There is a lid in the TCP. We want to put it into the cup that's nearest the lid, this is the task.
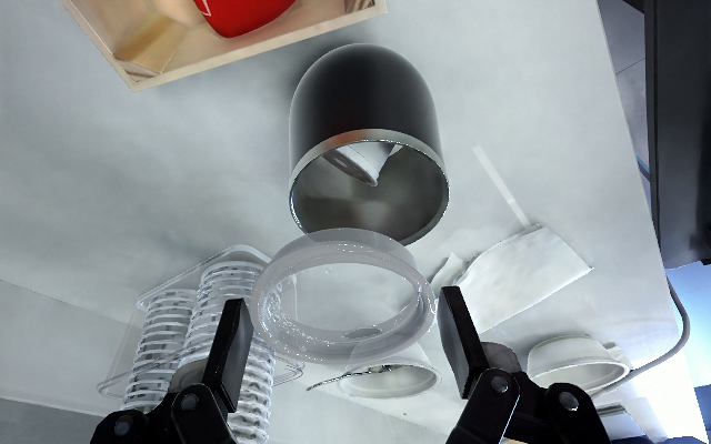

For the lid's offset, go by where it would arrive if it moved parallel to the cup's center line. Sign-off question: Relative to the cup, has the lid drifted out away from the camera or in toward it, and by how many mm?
Out away from the camera, 16.1 mm
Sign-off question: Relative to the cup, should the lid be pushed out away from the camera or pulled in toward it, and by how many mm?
In toward the camera, 16.1 mm
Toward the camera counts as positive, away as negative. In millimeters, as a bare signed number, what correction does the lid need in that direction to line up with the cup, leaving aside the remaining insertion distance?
16.1
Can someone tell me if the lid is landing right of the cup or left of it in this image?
It's landing left of it.
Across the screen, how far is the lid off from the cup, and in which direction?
13.7 mm to the left
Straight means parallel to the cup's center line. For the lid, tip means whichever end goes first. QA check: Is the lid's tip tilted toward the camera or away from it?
The tip is tilted 8.3° away from the camera.
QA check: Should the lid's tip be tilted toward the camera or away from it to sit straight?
The tip should be tilted 8.3° toward the camera.
